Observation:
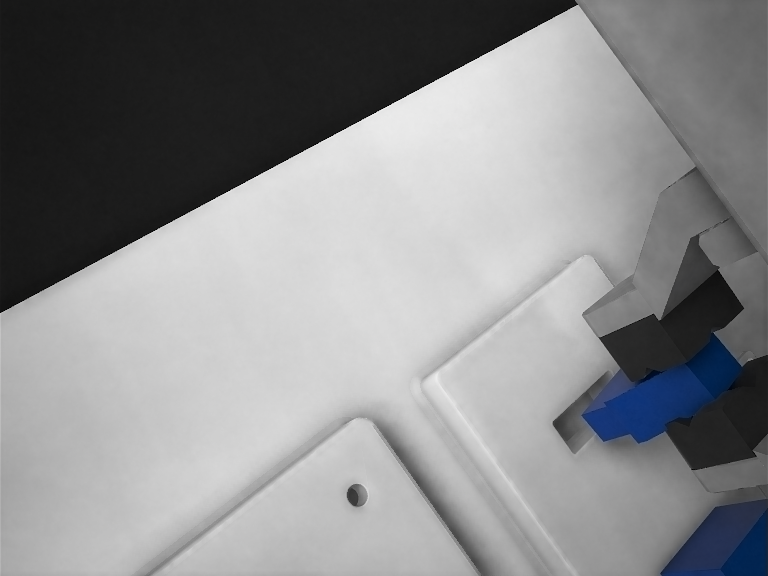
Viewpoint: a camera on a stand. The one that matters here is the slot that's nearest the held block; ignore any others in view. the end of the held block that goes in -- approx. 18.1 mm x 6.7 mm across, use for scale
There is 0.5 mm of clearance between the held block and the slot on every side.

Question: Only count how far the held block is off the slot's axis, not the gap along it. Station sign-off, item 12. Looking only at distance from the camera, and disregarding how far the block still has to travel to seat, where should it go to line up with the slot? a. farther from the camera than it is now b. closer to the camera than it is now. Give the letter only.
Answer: b
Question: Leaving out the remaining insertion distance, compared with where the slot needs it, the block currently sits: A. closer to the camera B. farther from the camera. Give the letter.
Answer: B
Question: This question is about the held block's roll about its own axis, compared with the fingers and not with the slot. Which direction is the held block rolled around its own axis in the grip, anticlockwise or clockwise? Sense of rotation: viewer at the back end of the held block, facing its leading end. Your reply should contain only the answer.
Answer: anticlockwise
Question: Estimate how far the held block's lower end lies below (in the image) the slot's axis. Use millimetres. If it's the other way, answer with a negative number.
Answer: -1
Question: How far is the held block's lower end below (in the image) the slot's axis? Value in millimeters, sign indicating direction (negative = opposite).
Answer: -1
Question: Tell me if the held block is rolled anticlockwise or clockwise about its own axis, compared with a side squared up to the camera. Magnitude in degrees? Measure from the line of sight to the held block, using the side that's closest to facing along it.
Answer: anticlockwise, 24°
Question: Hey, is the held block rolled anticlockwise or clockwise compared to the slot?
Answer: anticlockwise
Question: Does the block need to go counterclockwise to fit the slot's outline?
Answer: No
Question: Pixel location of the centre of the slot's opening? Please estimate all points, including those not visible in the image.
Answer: (592,410)
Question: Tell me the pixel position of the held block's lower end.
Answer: (617,398)
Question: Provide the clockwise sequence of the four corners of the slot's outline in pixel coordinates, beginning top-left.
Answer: (551,422), (609,369), (631,399), (574,455)
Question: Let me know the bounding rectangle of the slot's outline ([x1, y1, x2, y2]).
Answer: [551, 369, 631, 455]
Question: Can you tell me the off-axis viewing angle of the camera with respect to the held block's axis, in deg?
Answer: 41°
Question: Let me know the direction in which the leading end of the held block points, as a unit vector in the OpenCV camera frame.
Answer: [-0.41, 0.33, 0.85]
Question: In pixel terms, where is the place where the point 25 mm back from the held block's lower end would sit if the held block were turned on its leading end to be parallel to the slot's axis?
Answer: (710,366)
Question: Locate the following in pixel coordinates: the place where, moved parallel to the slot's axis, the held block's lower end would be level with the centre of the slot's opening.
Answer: (596,405)
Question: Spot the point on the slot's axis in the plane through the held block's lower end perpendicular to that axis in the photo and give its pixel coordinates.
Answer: (612,404)
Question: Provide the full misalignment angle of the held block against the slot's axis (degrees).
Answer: 0°
